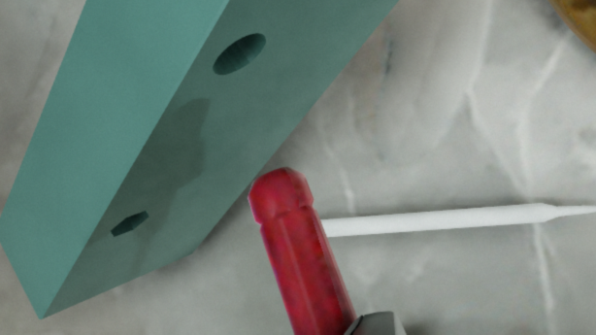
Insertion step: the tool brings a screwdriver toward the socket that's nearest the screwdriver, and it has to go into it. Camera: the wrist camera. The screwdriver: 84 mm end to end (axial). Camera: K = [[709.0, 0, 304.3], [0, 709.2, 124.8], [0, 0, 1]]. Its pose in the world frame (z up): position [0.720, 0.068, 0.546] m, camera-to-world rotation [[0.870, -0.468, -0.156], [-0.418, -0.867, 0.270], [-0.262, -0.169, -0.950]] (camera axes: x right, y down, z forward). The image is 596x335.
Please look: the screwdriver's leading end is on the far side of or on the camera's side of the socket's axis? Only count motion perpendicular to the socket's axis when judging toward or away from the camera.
camera's side
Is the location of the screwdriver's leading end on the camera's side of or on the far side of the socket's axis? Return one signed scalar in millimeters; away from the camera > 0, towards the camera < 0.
-10.4
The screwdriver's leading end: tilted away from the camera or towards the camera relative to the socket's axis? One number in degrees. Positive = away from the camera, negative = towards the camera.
-2
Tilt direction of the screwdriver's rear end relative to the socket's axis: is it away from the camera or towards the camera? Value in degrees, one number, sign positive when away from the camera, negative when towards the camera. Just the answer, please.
2
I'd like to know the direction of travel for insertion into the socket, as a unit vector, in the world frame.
[-0.15, 0.99, 0.00]
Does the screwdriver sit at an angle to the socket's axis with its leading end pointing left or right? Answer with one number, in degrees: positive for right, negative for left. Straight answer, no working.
13
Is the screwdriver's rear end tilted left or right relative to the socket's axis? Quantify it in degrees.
13 degrees left
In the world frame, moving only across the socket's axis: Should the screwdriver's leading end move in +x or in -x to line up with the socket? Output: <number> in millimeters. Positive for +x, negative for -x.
3.8
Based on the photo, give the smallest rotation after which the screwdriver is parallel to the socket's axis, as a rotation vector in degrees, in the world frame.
[0, 0, 14]
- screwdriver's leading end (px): [271, 171]
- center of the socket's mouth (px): [240, 54]
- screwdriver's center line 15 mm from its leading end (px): [310, 280]
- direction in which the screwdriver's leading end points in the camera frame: [-0.34, -0.90, 0.26]
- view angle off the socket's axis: 65 degrees
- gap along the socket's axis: 21.3 mm
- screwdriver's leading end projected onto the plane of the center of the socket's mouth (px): [190, 50]
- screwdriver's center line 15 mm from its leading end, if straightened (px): [334, 267]
